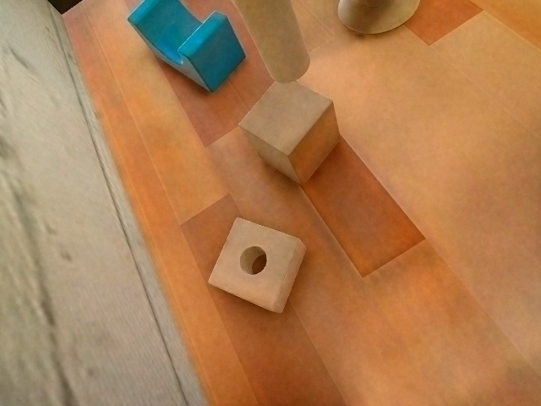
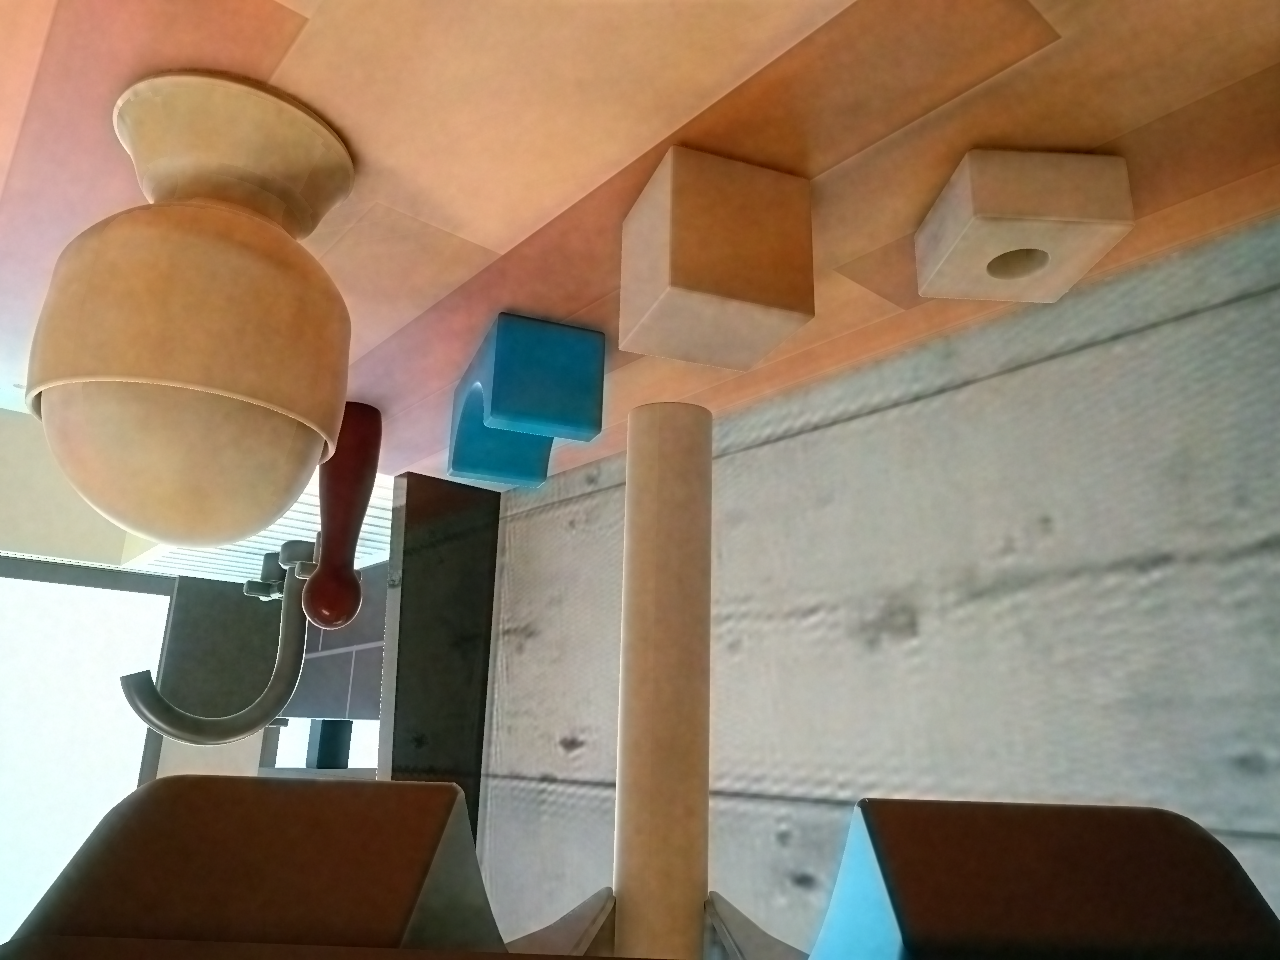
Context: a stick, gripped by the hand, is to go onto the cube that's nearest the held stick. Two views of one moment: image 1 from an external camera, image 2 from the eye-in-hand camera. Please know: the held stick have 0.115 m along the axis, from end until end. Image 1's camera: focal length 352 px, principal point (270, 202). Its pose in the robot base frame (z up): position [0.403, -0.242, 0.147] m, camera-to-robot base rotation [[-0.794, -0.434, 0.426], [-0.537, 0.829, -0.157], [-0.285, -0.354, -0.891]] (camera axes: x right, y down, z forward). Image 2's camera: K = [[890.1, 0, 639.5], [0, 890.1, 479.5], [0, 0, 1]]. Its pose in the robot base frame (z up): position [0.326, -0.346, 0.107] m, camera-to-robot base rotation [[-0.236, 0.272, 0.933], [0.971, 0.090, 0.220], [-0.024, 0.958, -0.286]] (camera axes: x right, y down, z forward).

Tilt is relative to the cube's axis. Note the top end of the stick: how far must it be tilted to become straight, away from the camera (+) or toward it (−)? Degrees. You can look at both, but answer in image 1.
-2°
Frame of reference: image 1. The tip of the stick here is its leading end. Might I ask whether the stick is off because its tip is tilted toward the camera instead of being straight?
Yes
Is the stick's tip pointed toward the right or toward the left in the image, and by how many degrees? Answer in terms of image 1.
Toward the right, 4°
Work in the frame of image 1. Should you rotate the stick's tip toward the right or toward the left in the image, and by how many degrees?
Toward the left, 4°
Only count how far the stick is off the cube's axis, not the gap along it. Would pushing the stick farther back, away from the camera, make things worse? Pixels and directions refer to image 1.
Yes
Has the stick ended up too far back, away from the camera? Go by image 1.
Yes
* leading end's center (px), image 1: (290, 66)
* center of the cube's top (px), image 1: (283, 112)
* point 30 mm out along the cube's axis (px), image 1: (261, 59)
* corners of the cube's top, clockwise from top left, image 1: (280, 73), (333, 99), (287, 156), (237, 124)
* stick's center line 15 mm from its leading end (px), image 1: (275, 34)
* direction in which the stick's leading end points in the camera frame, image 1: [0.36, 0.36, 0.86]
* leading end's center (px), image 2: (670, 413)
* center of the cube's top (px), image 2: (712, 334)
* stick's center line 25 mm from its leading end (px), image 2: (668, 549)
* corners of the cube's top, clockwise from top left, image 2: (669, 286), (817, 317), (747, 373), (616, 350)
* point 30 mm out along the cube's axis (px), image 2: (712, 483)
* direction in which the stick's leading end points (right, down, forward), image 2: [0.02, -0.98, 0.21]
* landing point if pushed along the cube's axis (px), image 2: (671, 323)
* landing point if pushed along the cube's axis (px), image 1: (300, 97)
